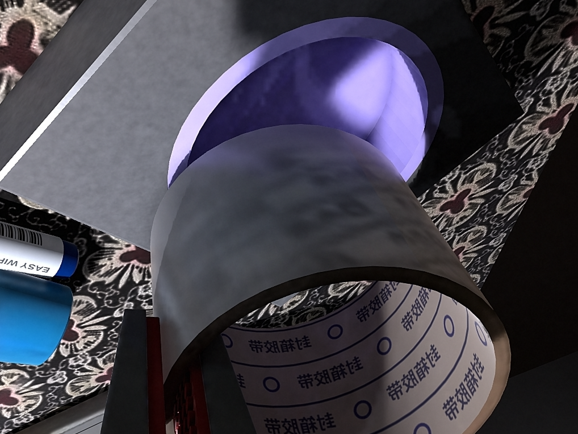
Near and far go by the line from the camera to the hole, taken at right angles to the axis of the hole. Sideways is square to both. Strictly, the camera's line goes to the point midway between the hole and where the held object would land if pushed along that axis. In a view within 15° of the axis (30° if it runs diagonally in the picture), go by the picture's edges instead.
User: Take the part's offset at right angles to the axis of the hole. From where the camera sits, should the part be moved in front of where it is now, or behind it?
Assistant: in front
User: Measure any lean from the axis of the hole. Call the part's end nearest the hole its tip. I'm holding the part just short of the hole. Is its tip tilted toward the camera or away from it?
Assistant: Away from the camera.
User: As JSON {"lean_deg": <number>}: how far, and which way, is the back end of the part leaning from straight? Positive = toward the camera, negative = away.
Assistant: {"lean_deg": 16}
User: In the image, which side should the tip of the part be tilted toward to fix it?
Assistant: Left
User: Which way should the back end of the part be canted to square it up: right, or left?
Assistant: It should be canted right.
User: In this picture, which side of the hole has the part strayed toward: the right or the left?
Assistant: It has strayed toward the left.
